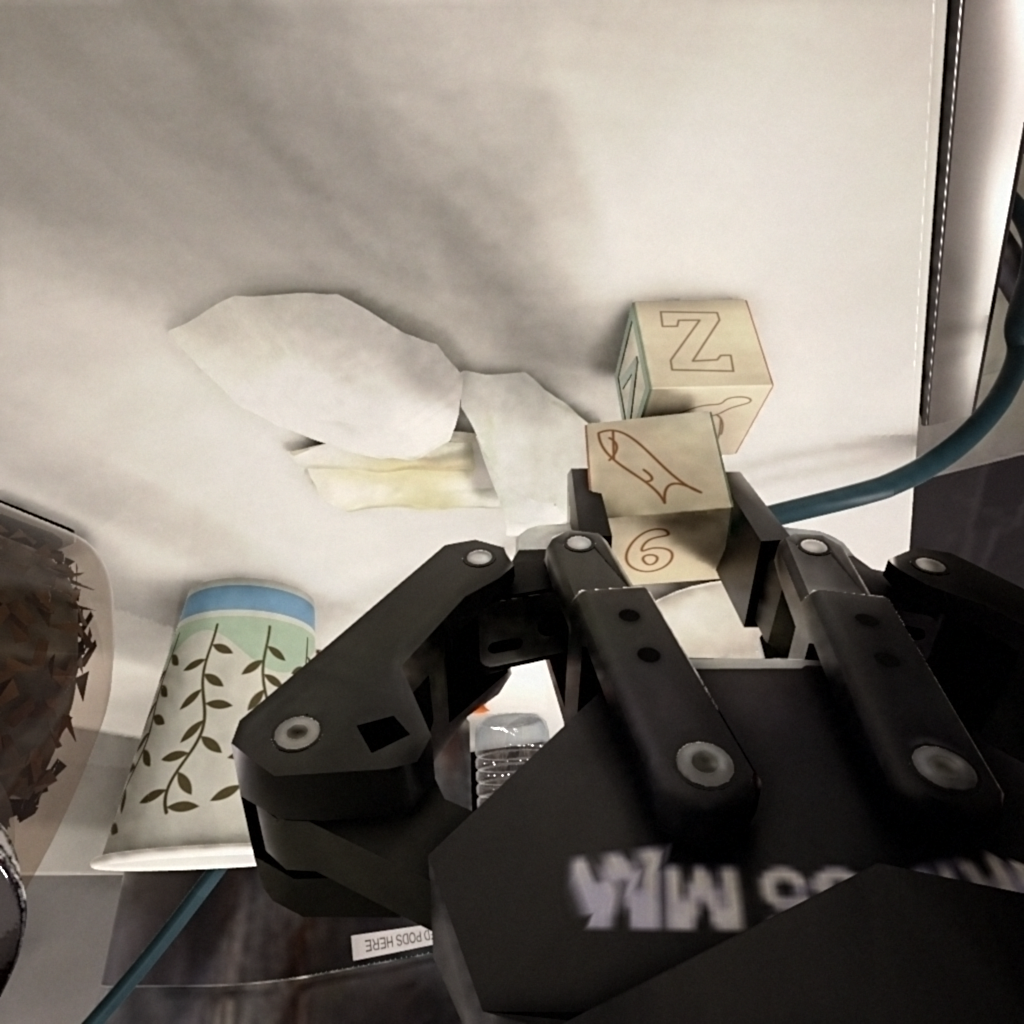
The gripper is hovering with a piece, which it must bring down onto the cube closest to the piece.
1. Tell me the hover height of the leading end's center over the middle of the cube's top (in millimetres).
5.9
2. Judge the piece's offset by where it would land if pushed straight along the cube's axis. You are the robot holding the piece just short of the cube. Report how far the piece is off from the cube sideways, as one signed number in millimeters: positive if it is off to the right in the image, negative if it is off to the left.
-13.7 mm
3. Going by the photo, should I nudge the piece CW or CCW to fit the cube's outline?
Nudge it 11° CW.
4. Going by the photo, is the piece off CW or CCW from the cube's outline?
It's off 11° CCW.
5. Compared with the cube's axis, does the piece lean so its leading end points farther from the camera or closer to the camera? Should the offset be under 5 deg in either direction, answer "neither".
Farther
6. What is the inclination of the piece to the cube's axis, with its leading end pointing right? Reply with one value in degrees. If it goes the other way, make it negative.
1
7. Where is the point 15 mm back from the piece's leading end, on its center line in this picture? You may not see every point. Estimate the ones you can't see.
(654, 502)
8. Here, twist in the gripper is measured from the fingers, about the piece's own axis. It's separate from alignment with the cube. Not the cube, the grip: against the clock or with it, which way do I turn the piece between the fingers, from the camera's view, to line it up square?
with
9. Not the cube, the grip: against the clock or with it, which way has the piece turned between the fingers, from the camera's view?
against
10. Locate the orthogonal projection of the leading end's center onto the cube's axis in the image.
(700, 443)
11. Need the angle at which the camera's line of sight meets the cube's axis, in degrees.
56
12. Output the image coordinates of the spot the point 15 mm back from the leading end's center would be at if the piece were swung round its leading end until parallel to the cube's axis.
(656, 506)
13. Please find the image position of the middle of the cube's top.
(696, 424)
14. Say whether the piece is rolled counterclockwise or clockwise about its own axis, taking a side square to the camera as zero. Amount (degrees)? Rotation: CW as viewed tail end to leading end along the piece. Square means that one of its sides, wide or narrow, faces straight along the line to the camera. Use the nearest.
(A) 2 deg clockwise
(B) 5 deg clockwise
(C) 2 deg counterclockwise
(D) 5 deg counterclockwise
B
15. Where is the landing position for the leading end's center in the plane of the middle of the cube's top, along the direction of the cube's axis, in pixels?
(644, 438)
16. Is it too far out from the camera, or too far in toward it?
Too far out from the camera, 0.8 mm.
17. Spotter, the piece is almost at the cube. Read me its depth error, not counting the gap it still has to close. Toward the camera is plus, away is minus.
-0.8 mm
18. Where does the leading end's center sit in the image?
(647, 456)
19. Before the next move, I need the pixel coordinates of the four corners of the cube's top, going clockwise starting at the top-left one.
(649, 388), (775, 385), (736, 455), (627, 459)
